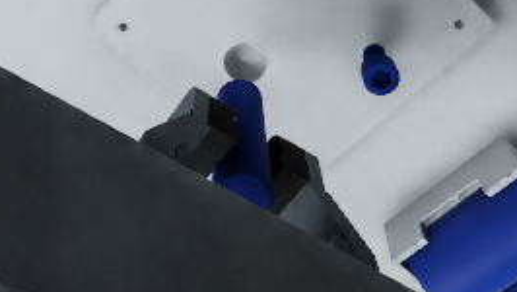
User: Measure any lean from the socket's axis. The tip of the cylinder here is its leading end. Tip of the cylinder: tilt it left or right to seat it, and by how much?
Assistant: Right by 7°
